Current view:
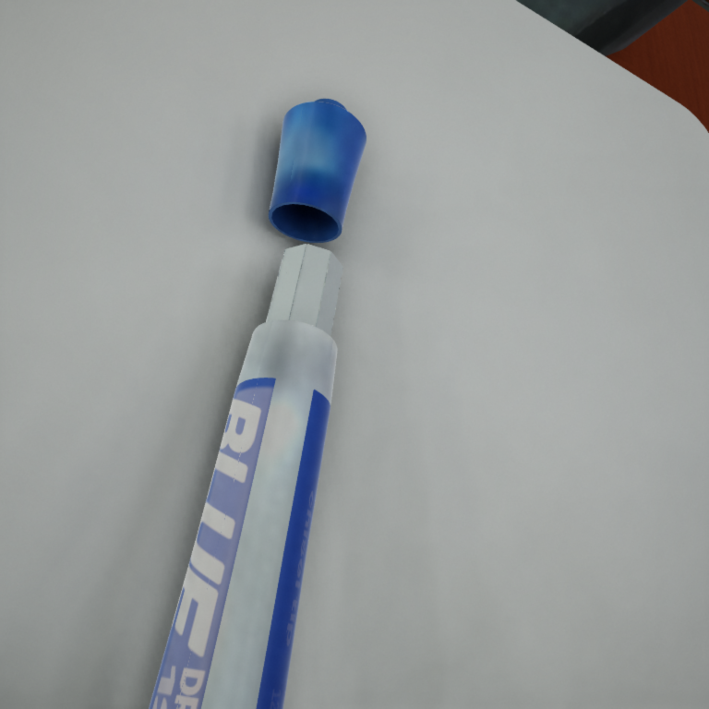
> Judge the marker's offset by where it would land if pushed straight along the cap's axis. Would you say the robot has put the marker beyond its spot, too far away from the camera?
No

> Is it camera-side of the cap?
Yes.

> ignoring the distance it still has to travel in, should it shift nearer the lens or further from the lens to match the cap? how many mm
further from the lens, 1.6 mm

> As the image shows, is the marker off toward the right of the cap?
Yes

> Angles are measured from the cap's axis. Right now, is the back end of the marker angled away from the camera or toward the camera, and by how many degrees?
Toward the camera, 13 degrees

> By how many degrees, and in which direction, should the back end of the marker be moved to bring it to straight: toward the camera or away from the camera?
13°, away from the camera
